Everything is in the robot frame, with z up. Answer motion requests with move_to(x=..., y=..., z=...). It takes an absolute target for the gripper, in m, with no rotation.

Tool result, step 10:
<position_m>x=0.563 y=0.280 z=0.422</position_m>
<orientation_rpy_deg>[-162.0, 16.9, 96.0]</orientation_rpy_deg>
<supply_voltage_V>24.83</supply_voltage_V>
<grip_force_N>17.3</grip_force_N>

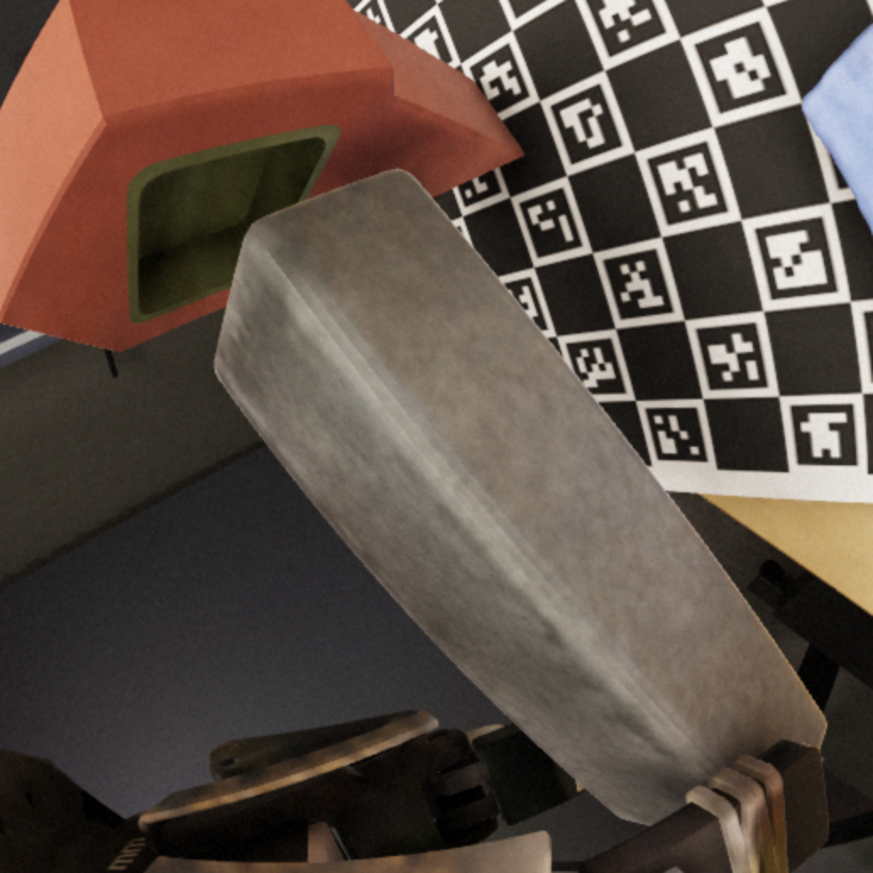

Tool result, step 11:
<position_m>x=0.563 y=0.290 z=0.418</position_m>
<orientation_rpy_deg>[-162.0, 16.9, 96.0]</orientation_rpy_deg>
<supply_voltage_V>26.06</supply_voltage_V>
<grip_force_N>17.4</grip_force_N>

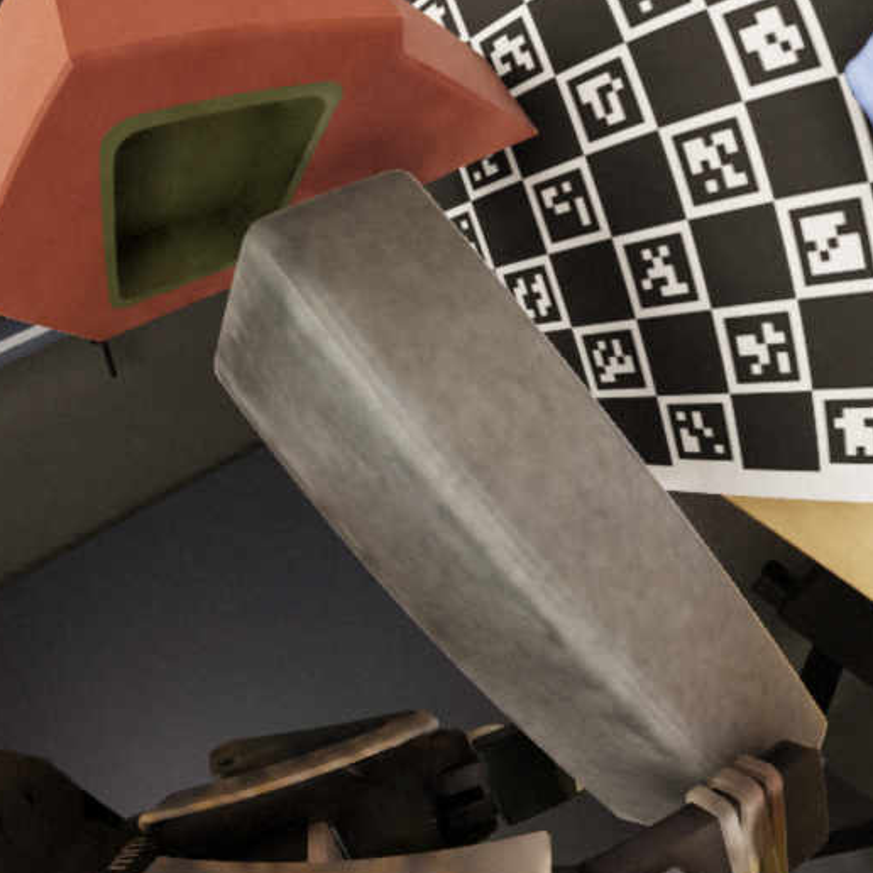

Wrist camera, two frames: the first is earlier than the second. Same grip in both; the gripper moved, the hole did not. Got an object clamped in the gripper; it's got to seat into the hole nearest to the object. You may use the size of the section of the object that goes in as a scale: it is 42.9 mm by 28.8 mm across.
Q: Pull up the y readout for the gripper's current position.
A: 0.290 m

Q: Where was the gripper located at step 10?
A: x=0.563 y=0.280 z=0.422
